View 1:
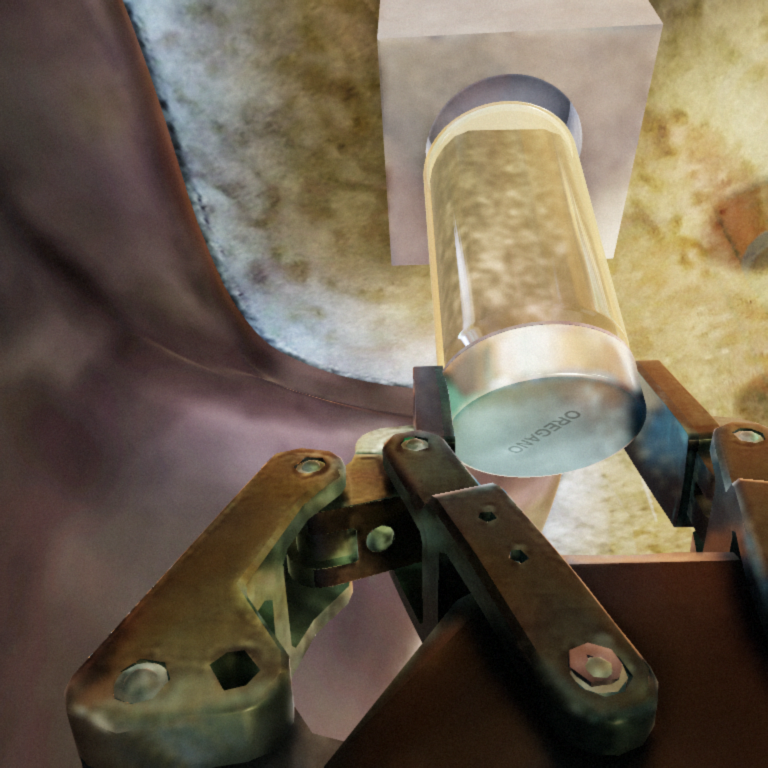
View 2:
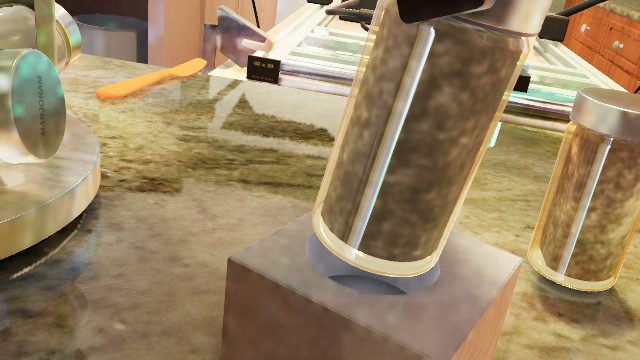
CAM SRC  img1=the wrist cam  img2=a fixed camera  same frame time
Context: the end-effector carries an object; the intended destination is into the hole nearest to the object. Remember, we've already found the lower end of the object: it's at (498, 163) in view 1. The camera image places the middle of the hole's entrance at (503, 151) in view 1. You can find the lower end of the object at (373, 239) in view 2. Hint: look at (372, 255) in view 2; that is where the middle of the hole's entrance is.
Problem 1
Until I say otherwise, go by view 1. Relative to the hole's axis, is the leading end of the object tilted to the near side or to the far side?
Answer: near side
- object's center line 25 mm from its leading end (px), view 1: (507, 222)
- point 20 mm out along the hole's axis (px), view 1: (509, 187)
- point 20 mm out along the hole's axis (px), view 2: (382, 202)
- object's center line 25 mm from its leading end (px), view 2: (397, 174)
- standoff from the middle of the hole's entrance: 7.0 mm
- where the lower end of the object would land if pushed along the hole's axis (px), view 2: (369, 257)
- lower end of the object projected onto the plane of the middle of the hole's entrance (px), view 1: (496, 151)
